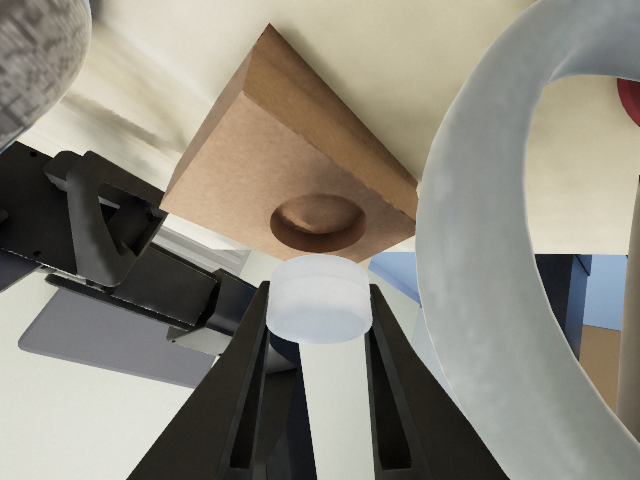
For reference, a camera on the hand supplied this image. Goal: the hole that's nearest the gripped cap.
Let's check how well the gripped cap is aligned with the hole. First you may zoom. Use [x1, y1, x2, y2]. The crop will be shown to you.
[220, 130, 470, 380]
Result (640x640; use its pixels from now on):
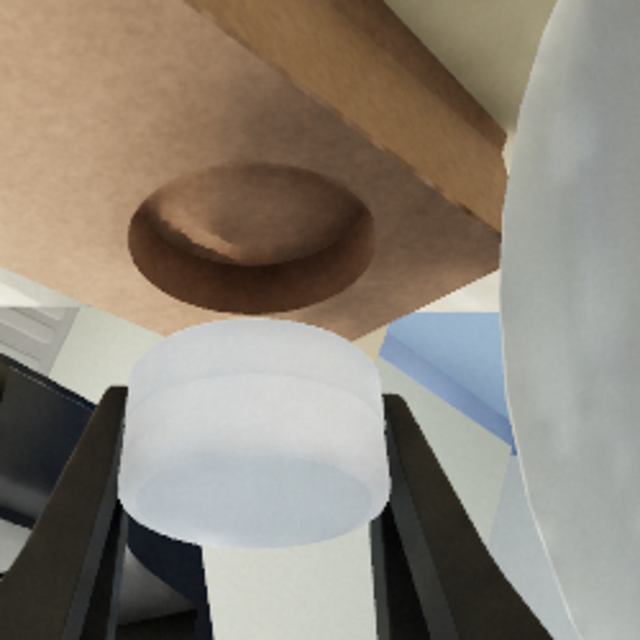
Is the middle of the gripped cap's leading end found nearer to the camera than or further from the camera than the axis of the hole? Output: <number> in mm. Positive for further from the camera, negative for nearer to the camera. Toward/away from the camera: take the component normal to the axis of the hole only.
+8.2
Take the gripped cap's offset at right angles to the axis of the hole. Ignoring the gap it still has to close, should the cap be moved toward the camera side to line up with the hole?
Yes
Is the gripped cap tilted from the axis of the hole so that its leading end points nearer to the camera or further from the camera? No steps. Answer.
Further
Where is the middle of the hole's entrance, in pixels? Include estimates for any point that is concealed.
(252, 248)
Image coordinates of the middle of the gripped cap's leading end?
(254, 388)
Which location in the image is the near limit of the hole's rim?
(252, 162)
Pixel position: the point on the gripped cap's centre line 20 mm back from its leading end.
(253, 505)
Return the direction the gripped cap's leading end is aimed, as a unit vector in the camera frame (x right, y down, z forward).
[0.00, -0.78, 0.62]
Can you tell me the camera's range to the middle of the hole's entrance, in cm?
13.0 cm
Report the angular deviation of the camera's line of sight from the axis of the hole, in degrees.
53 deg
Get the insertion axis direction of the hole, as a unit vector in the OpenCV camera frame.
[-0.01, -0.82, 0.57]
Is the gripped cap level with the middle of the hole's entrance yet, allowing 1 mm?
No
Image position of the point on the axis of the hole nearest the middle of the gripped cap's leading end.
(252, 364)
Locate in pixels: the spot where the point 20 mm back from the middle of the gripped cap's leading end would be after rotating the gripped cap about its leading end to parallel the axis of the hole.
(254, 508)
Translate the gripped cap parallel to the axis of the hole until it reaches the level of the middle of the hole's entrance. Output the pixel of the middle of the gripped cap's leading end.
(253, 275)
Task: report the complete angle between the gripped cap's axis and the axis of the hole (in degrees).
4 deg
